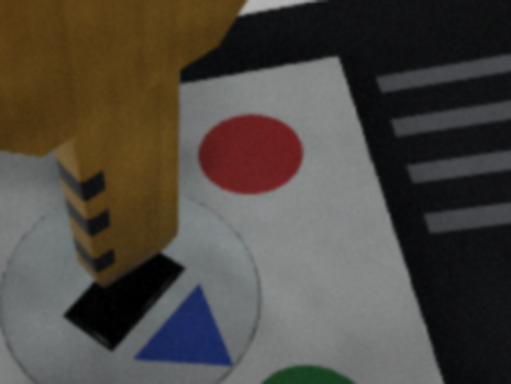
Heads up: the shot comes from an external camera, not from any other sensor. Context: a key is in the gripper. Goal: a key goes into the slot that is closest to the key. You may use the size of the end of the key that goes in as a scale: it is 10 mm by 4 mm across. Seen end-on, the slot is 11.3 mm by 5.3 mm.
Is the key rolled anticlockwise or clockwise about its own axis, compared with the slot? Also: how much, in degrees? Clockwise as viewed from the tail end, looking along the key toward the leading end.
15° clockwise
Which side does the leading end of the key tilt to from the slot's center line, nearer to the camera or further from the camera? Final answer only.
nearer
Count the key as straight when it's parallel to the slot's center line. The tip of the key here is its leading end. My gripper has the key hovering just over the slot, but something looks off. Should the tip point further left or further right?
Further left.
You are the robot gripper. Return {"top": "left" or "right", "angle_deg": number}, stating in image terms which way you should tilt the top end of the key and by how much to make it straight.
{"top": "right", "angle_deg": 2}
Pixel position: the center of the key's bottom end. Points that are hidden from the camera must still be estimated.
[129, 262]
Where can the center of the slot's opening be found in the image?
[123, 292]
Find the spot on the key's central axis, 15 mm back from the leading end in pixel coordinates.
[120, 166]
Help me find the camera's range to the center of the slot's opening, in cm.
8.2 cm
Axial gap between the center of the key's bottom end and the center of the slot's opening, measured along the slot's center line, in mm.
7 mm
